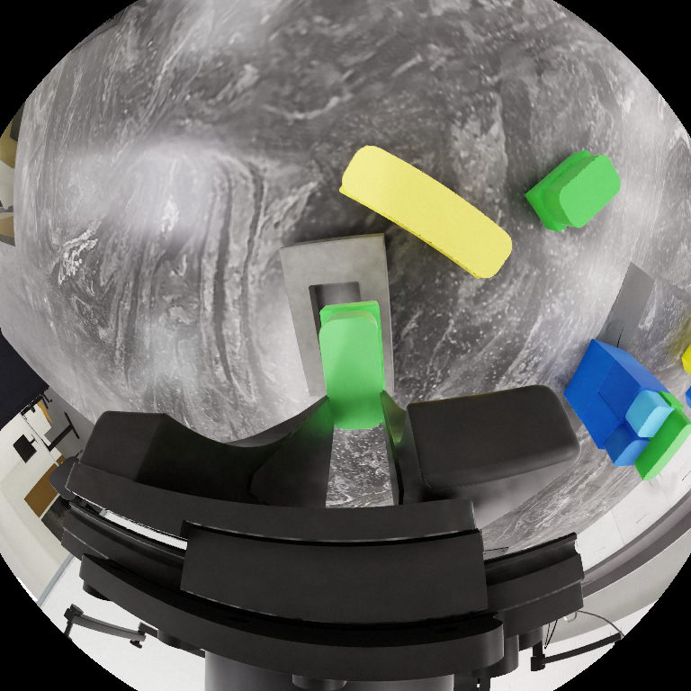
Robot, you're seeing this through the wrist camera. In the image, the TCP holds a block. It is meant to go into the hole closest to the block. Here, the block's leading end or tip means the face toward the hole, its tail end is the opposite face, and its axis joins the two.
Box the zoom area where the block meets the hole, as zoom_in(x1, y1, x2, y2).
zoom_in(250, 220, 460, 430)
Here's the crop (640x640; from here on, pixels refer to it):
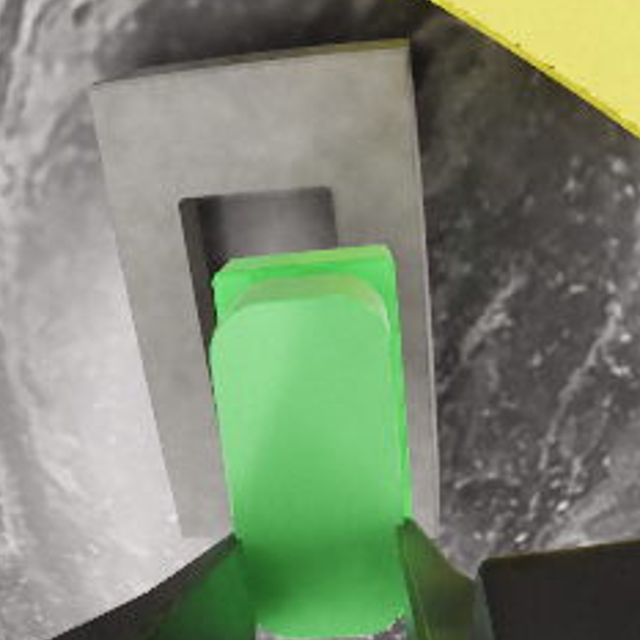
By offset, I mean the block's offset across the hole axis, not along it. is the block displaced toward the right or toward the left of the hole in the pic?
toward the right
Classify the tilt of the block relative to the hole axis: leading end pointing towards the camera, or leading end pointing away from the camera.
Away
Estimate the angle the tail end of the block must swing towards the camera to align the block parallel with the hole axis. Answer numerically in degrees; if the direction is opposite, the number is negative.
-12
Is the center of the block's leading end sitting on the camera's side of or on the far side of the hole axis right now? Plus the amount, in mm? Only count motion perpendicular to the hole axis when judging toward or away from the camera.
0.1 mm to the far side
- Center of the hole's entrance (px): (273, 332)
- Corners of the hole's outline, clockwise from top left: (177, 198), (331, 185), (360, 454), (224, 456)
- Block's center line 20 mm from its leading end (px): (319, 441)
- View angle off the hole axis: 27°
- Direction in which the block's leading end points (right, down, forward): [0.07, -0.28, 0.96]
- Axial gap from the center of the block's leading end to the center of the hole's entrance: 23.9 mm
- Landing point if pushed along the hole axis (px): (337, 355)
